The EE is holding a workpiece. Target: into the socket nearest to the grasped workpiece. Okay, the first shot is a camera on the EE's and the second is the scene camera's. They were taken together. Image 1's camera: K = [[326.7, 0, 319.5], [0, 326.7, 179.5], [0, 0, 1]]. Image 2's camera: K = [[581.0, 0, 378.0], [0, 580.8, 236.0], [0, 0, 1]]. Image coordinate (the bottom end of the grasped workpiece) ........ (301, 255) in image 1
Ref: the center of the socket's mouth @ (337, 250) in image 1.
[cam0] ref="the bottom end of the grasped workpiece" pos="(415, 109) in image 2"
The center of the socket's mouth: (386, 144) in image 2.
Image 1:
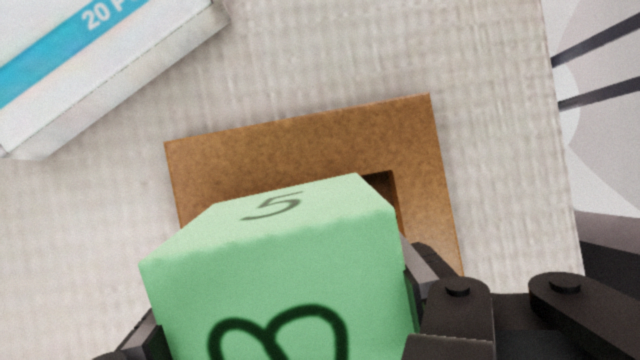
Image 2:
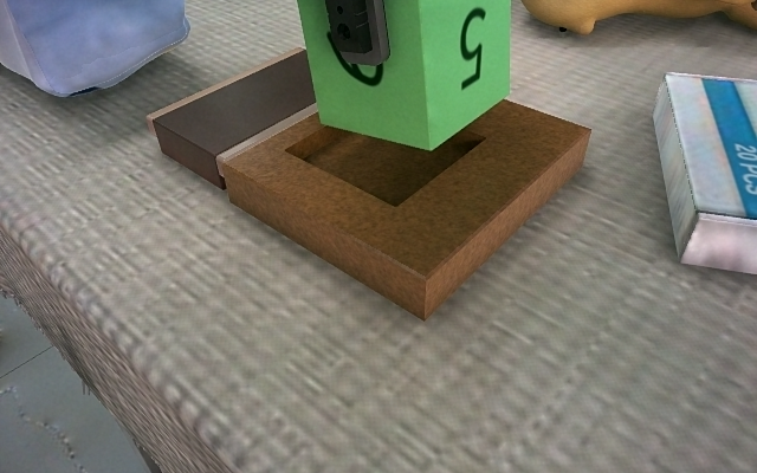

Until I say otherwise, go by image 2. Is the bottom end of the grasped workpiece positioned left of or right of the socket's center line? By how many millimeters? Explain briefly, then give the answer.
Leading end at (415, 109), socket at (386, 144)
Gap along the axis ≈ 12.2 mm
Pushed straight in, it lands at (414, 131)
Its miss has a component of 28.5 px right
Scale that way ≈ 2.05 px/mm
Offset = 28.5 / 2.05 = 13.9 mm
=> 13.9 mm right
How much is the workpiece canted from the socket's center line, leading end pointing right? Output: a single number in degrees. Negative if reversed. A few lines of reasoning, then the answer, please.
Leading end at (415, 109)
30 mm back along its center line: (409, 47)
If it were straight, that would be at (416, 49)
The difference has a component of 7.2 px left
At about 2.23 px/mm, that's 7.2 / 2.23 = 3.2 mm
Its back end leans asin(3.2 / 30) = 6° that way, so its leading end points right
=> 6
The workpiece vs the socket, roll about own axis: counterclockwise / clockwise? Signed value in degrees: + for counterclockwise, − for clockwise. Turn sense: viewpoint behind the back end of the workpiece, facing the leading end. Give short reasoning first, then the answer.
Across its leading end, its midline runs from (364, 99) to (474, 121)
Matched to the socket, that would run from (365, 98) to (472, 122)
So it's rolled about 2° counterclockwise
=> 2
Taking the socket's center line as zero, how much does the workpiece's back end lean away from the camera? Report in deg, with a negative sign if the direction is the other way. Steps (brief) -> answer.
If it were straight, the workpiece would be seen about 61° from end-on
It's seen about 67° from end-on
Its back end leans 67 - 61 = 6° away from the camera, so its leading end points toward the camera
=> 6
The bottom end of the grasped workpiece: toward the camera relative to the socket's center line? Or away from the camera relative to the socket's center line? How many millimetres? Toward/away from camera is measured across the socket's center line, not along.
11.2 mm away
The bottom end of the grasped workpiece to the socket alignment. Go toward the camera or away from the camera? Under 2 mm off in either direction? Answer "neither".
Toward
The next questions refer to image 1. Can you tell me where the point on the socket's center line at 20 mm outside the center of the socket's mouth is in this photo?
(341, 260)
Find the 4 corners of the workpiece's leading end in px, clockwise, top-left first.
(212, 203), (356, 171), (383, 304), (248, 333)
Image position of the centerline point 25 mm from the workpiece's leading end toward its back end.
(299, 280)
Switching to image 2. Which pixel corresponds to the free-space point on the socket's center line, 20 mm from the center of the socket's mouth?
(385, 106)
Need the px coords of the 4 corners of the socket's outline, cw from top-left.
(283, 150), (378, 95), (487, 138), (396, 207)
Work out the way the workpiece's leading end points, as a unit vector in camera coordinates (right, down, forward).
[0.12, 0.81, 0.57]
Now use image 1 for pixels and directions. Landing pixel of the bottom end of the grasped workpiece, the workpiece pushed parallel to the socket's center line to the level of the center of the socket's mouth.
(301, 249)
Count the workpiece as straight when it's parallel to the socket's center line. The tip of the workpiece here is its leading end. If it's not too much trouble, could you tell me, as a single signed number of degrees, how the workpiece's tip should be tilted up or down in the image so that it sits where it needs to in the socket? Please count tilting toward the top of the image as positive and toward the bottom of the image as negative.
-9°
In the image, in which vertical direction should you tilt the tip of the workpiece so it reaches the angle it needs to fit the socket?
Down
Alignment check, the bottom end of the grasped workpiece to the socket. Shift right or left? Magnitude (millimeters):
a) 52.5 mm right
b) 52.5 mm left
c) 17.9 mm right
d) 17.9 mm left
c
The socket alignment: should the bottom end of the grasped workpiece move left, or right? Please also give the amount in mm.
17.9 mm right
